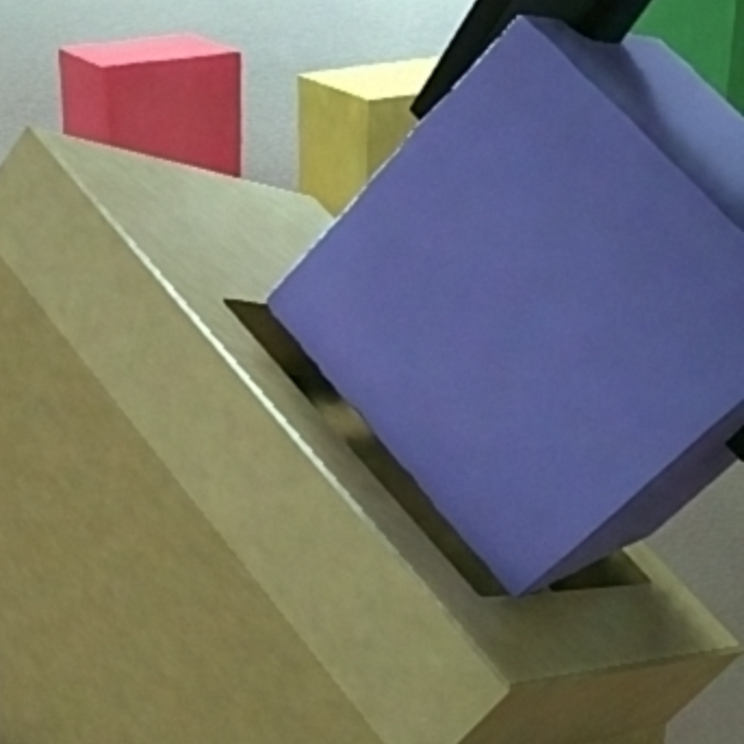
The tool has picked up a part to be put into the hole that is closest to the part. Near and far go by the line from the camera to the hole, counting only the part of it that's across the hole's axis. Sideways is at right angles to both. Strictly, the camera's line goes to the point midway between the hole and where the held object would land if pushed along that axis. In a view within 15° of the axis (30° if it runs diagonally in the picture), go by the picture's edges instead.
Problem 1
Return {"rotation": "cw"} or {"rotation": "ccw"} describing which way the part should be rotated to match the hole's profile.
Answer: {"rotation": "cw"}

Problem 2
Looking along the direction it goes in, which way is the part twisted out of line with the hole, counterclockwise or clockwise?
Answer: It's twisted 8.4° counterclockwise out of line.

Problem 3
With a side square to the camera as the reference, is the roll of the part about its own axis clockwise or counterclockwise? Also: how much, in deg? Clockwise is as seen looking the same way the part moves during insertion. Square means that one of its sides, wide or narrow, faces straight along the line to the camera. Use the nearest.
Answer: 12.1 deg clockwise

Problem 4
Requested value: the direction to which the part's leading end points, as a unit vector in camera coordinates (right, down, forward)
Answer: [-0.55, 0.66, 0.51]

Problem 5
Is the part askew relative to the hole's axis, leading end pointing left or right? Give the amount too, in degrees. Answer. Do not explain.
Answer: 3.7 deg left

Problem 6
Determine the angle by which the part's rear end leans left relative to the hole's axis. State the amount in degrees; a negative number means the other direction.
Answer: -3.7

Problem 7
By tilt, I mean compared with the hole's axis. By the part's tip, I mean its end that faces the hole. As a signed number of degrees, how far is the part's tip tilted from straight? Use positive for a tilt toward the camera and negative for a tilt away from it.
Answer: -5.1°

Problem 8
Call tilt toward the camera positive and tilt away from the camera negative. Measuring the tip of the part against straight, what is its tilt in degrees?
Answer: -5.1°

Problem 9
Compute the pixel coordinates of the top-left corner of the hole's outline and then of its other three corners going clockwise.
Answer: [217, 296], [412, 327], [654, 583], [480, 597]

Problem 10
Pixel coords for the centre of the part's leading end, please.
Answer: [461, 423]

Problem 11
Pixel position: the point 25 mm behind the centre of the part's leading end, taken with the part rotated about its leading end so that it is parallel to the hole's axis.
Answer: [564, 309]

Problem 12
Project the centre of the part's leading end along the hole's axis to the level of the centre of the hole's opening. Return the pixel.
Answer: [442, 445]

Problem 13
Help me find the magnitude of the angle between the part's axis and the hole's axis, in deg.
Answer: 6.3
